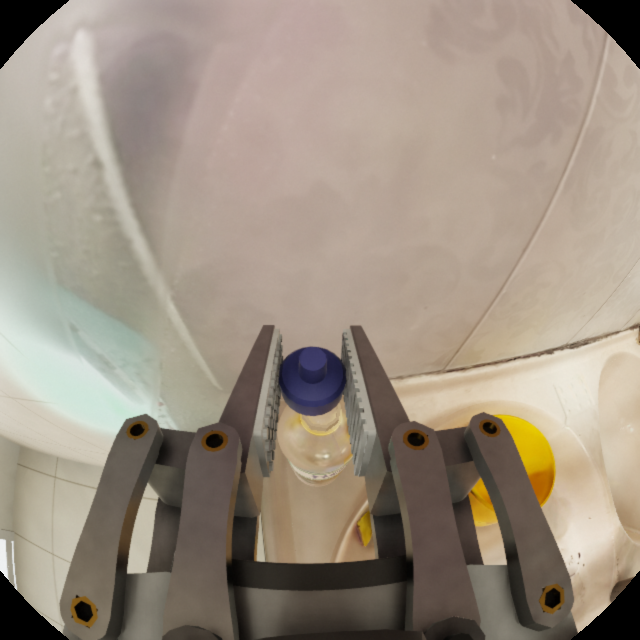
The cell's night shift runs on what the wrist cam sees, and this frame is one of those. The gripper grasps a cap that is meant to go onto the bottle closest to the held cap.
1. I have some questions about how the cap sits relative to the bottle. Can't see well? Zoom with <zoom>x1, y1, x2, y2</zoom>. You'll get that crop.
<zoom>220, 330, 340, 450</zoom>
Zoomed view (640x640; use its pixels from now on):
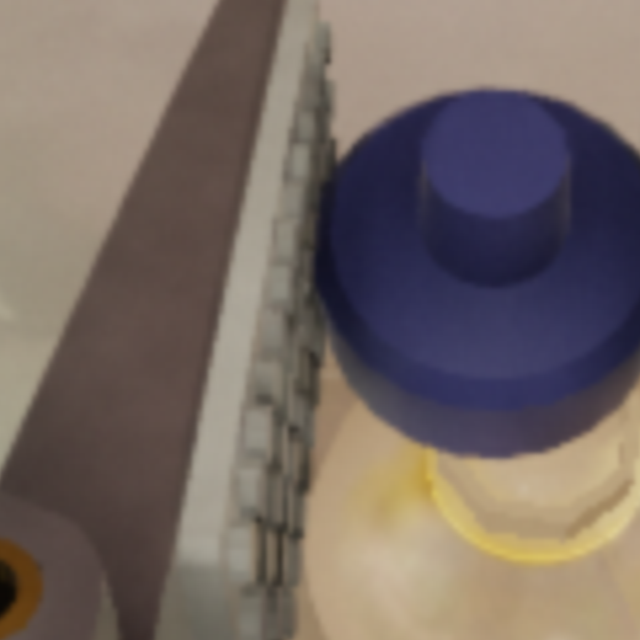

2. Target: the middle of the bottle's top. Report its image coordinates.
(541, 424)

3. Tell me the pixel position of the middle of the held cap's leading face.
(492, 300)

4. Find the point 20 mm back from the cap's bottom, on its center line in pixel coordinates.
(494, 168)

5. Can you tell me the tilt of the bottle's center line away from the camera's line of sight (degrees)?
20°

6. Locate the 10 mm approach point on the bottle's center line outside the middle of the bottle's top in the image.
(544, 386)

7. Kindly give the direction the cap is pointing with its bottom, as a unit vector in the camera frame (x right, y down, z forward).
[-0.03, 0.62, 0.79]

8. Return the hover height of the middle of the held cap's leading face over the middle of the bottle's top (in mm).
30.9 mm

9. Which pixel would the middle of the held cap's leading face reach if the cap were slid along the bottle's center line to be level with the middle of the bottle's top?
(494, 436)

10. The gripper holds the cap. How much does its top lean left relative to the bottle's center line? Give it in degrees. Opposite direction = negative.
-1

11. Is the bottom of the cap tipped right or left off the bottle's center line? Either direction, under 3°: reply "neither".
neither

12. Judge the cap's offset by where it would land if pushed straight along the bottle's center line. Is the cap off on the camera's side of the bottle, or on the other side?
the camera's side

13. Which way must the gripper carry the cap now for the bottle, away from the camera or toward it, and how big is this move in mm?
Away from the camera, 1.3 mm.
